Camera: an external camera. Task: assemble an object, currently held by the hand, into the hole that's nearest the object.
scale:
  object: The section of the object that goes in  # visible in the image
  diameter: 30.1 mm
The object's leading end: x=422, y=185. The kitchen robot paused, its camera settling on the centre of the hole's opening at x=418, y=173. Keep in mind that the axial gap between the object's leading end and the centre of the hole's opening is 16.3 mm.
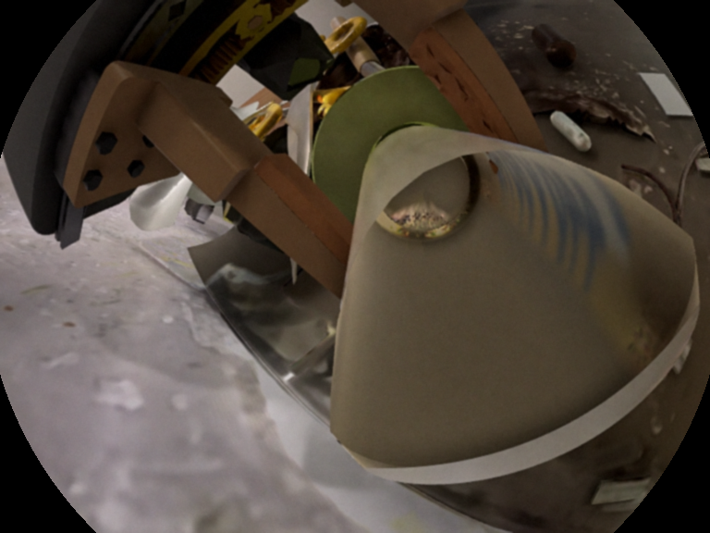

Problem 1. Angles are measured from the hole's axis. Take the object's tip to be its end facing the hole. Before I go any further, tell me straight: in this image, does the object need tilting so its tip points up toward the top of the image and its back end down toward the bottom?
No

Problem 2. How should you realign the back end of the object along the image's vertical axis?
Tilt it up
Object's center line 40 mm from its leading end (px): x=474, y=280
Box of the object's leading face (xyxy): [362, 125, 478, 238]
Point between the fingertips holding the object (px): x=459, y=242
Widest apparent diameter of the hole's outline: 102 px
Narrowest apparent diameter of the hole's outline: 98 px
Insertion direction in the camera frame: [0.14, -0.51, 0.85]
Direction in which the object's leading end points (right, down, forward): [0.09, -0.54, 0.84]
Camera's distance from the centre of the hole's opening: 8.1 cm
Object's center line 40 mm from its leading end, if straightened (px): x=459, y=269
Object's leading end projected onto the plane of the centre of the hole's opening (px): x=417, y=173
